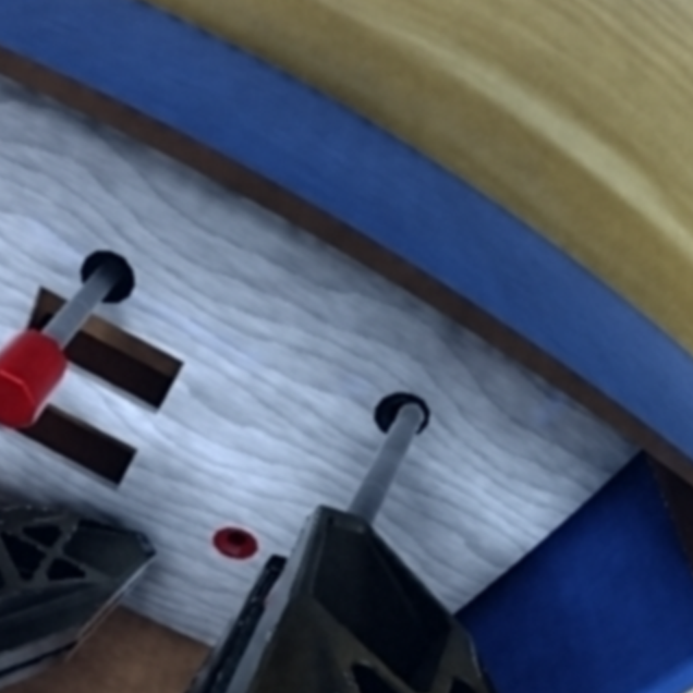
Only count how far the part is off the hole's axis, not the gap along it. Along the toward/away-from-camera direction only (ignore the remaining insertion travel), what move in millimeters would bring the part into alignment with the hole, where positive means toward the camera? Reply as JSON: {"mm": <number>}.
{"mm": -6}
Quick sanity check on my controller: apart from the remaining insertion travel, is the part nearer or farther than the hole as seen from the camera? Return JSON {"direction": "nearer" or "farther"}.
{"direction": "nearer"}
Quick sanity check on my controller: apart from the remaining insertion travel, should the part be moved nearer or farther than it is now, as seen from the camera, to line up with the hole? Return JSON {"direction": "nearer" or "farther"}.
{"direction": "farther"}
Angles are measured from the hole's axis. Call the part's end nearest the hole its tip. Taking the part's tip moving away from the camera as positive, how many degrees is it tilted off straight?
7°
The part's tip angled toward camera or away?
away
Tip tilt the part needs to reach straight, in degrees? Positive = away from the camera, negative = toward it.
-7°
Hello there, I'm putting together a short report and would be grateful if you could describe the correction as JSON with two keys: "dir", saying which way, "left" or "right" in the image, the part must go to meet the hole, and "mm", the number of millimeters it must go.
{"dir": "left", "mm": 2}
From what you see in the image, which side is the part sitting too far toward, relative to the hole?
The right
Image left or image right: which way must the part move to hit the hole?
Image left
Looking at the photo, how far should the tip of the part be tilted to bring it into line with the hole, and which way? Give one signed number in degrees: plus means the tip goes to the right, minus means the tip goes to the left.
-14°
